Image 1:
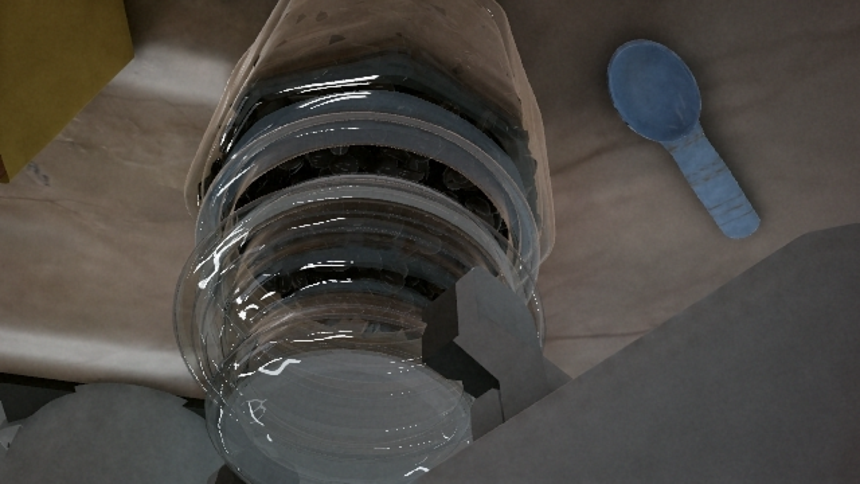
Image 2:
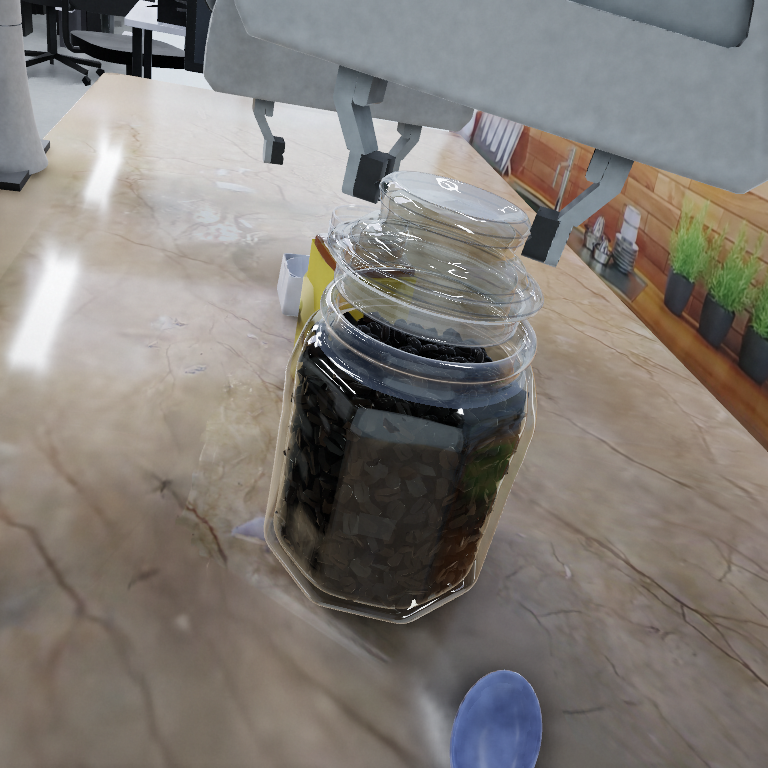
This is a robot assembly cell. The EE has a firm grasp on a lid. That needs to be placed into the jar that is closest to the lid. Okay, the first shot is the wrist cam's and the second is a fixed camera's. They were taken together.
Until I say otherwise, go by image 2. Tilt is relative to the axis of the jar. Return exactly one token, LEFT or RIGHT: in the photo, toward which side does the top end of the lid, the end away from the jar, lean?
RIGHT
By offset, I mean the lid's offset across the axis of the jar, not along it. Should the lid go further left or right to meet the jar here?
right
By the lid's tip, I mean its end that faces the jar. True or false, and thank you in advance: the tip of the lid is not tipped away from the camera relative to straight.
True
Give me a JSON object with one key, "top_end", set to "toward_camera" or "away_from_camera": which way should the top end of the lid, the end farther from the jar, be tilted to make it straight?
{"top_end": "toward_camera"}
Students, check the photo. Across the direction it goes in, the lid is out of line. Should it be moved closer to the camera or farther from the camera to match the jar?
Farther
